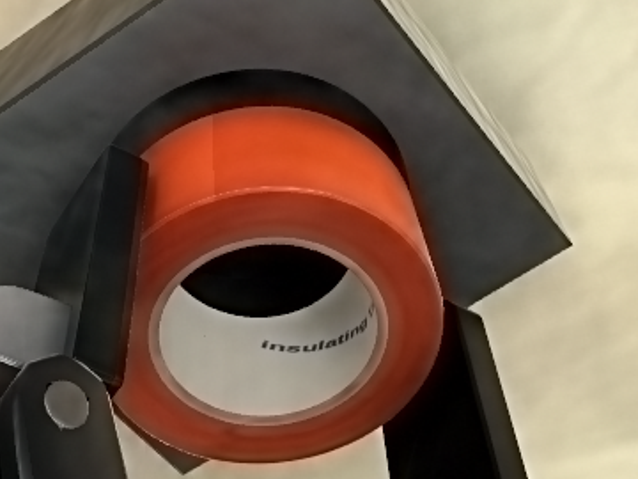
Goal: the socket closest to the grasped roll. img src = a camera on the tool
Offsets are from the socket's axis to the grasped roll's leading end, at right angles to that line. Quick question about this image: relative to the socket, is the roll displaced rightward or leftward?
It's displaced rightward.
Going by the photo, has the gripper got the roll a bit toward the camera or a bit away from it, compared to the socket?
A bit away from the camera, 3 mm.
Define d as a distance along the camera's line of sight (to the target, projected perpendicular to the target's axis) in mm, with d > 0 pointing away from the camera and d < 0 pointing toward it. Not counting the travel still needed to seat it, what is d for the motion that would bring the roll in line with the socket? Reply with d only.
-3
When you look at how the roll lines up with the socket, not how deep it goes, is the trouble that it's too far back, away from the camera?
Yes
